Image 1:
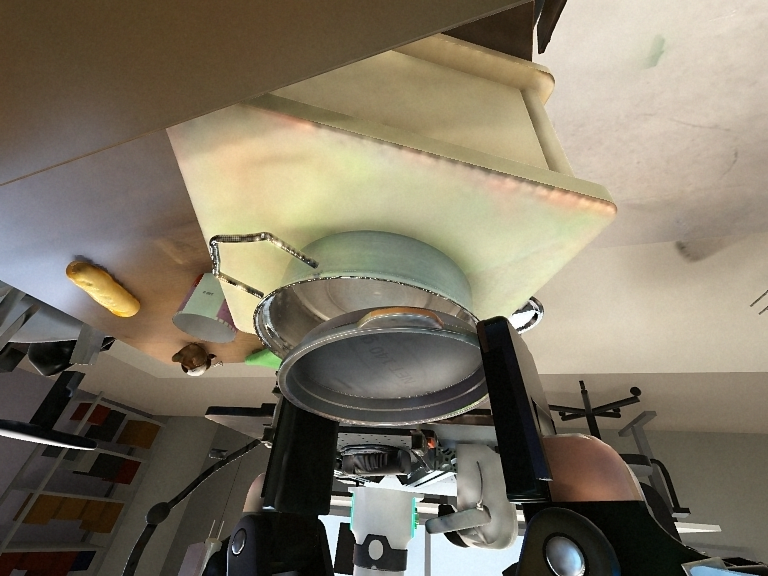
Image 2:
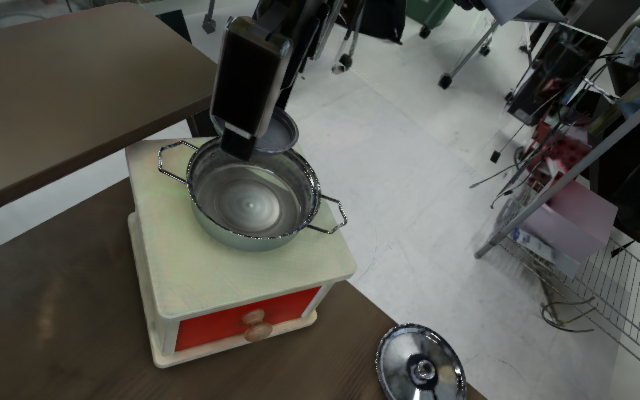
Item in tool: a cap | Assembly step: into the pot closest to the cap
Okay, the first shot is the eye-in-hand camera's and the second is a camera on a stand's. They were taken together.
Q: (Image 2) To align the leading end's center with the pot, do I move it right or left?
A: Right
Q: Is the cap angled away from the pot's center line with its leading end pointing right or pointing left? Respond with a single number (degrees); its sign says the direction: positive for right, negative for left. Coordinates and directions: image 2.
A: -2
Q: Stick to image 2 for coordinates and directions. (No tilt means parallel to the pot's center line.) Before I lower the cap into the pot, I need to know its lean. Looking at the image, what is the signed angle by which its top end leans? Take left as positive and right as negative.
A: -2°
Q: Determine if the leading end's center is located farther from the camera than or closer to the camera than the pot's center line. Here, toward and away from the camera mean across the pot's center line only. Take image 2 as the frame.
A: Farther
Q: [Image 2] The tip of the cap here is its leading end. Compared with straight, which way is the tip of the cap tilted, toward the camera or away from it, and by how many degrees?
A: Toward the camera, 8°
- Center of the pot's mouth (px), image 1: (370, 348)
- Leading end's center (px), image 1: (391, 361)
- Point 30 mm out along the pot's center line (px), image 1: (360, 421)
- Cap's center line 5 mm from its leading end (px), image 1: (392, 376)
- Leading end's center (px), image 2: (252, 130)
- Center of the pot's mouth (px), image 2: (257, 181)
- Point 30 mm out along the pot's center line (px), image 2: (266, 153)
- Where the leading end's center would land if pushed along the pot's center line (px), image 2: (247, 148)
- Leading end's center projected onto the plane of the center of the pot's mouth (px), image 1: (396, 311)
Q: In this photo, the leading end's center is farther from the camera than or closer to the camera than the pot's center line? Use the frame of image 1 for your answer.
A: Closer
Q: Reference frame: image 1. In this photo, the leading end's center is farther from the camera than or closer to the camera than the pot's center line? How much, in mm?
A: 32.3 mm closer
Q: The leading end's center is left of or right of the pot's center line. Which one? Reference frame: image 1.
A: Right
